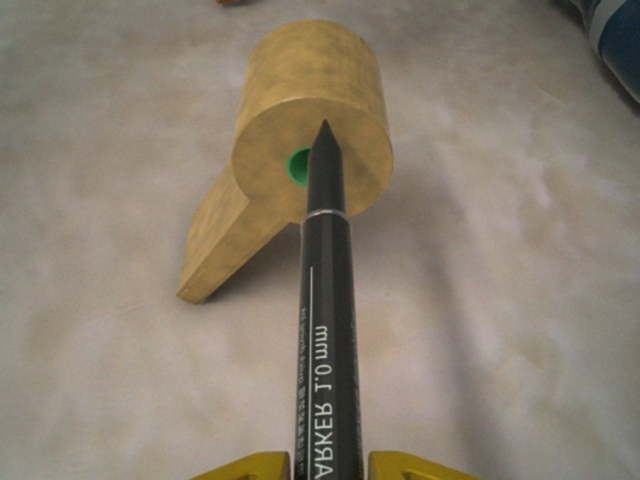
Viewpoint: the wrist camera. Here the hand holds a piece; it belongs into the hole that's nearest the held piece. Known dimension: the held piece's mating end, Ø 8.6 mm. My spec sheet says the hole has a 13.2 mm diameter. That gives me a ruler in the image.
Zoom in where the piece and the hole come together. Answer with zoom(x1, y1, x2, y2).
zoom(180, 0, 410, 230)
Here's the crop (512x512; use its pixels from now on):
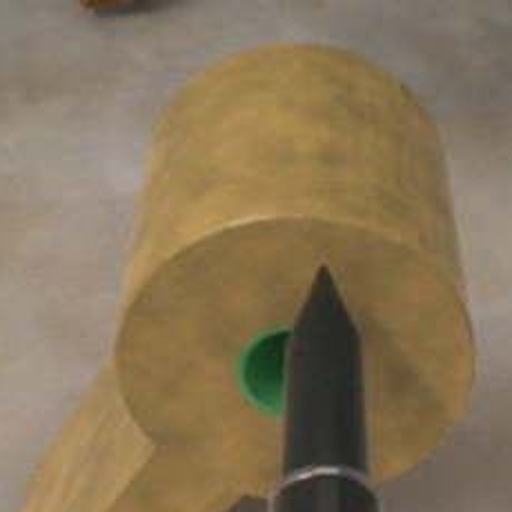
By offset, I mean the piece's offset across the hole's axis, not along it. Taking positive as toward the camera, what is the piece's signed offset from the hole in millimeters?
+18.0 mm
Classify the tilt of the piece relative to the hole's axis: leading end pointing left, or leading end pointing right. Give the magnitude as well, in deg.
0.5° right
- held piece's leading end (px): (323, 265)
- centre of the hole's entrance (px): (295, 372)
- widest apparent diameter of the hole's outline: 104 px
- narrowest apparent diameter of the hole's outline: 82 px
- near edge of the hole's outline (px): (294, 330)
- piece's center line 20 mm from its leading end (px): (324, 372)
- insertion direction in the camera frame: [-0.01, -0.71, 0.70]
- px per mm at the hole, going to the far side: 6.2
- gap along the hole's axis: 2.8 mm
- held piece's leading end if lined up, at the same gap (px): (295, 386)
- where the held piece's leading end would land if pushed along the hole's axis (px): (323, 251)
